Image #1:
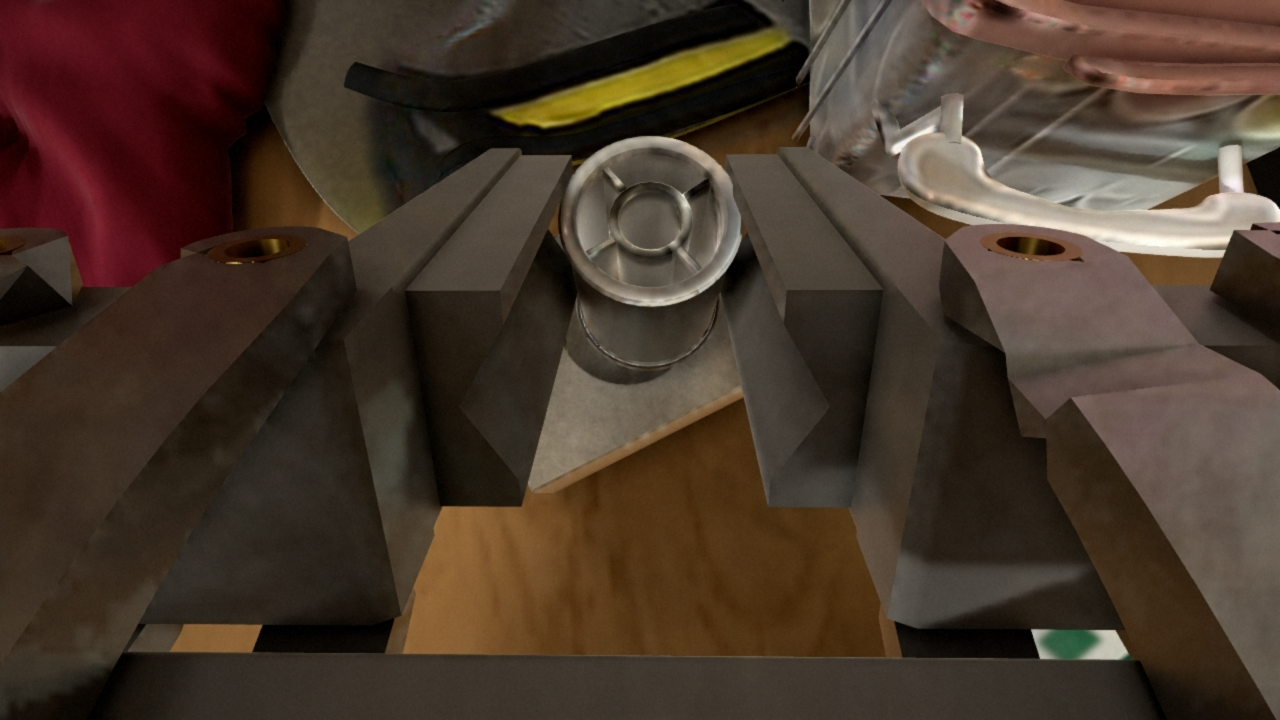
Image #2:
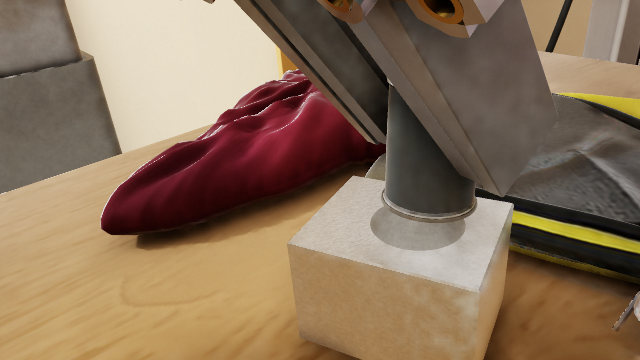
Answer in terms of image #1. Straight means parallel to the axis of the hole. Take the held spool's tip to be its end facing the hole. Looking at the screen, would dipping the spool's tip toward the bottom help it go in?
No
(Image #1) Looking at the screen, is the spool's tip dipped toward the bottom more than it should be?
Yes
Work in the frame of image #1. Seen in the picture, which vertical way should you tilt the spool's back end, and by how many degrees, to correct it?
Down, 4°
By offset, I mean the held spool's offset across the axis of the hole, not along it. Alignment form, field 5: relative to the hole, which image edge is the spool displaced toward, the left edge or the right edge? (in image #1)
Right edge
